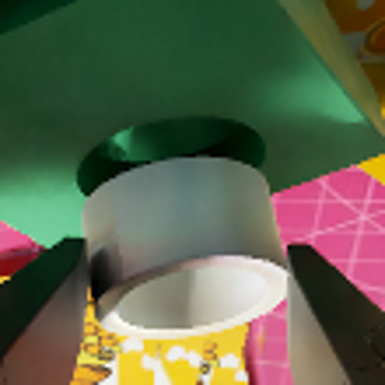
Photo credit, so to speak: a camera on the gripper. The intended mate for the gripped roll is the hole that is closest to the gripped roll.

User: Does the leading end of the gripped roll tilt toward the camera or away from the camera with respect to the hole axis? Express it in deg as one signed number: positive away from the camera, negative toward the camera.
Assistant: +1
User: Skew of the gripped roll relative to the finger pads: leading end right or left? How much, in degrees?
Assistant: Left, 11 degrees
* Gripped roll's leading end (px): (174, 205)
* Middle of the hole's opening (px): (171, 167)
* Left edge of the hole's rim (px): (77, 184)
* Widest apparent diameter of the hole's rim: 192 px
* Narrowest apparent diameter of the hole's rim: 90 px
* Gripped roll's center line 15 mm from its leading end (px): (188, 280)
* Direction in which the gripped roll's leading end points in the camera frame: [-0.13, -0.82, 0.55]
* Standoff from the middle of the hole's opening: 6 mm
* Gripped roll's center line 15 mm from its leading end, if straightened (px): (189, 281)
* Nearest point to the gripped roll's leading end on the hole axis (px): (176, 196)
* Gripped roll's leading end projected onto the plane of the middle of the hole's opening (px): (169, 176)
